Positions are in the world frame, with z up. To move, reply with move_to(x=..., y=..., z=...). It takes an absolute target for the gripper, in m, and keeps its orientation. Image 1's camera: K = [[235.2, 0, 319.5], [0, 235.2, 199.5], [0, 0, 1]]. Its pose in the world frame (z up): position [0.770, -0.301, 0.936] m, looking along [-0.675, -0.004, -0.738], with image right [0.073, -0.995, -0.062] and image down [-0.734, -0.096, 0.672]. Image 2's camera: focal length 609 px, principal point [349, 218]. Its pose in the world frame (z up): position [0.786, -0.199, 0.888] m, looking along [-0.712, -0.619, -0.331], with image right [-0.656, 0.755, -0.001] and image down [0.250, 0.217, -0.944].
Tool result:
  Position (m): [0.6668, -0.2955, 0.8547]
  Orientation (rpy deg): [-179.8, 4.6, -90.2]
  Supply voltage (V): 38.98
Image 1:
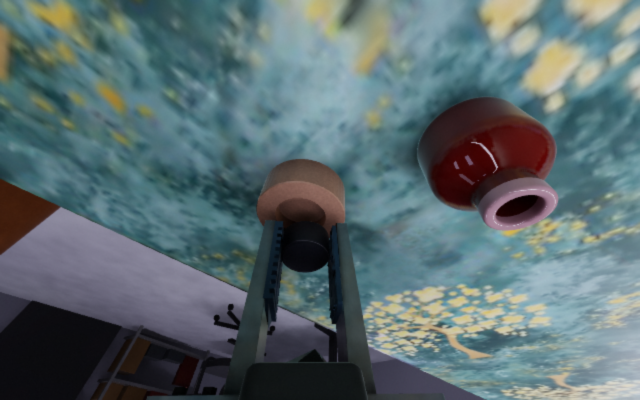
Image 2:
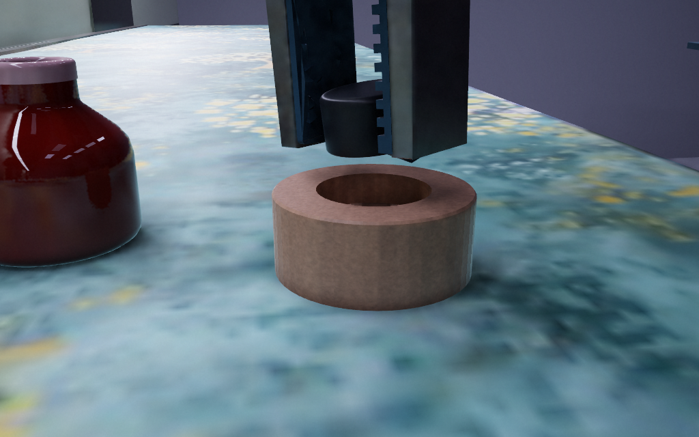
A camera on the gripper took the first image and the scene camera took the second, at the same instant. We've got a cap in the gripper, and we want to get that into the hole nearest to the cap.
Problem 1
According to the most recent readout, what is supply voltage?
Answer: 38.98 V
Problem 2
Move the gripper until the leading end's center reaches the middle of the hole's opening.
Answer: move_to(x=0.6729, y=-0.2912, z=0.8445)
